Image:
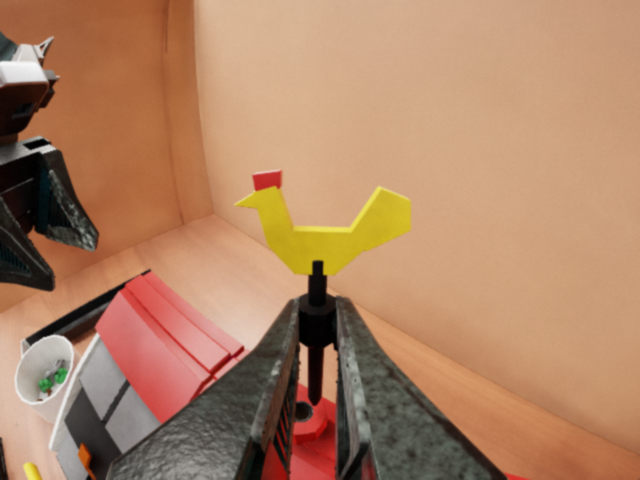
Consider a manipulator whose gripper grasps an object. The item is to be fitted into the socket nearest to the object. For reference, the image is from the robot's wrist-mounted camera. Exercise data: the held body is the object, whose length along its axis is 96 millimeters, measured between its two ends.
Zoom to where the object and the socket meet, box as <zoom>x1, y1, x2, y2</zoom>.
<zoom>270, 330, 370, 430</zoom>
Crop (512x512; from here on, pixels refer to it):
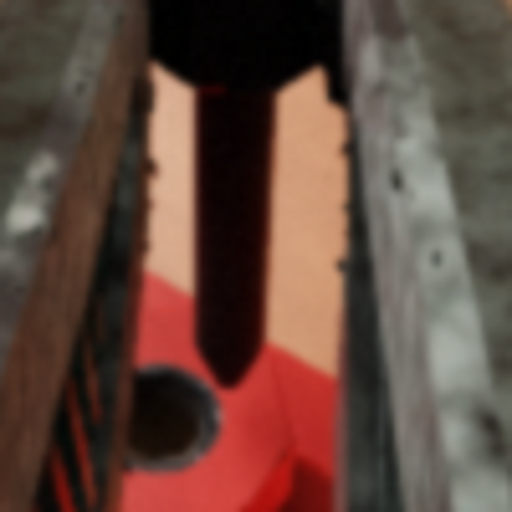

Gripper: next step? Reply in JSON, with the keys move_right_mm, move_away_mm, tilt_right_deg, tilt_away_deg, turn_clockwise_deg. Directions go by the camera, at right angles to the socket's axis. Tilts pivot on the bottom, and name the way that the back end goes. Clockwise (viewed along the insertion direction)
{"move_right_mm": -6.2, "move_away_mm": -1.9, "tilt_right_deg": -2, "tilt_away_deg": -14, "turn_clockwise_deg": 0}
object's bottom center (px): [228, 380]
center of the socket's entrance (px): [158, 418]
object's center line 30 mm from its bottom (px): [234, 133]
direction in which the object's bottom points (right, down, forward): [-0.03, 0.95, 0.32]
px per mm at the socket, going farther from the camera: 10.1
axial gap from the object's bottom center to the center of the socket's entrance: 4 mm
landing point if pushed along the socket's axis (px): [228, 396]
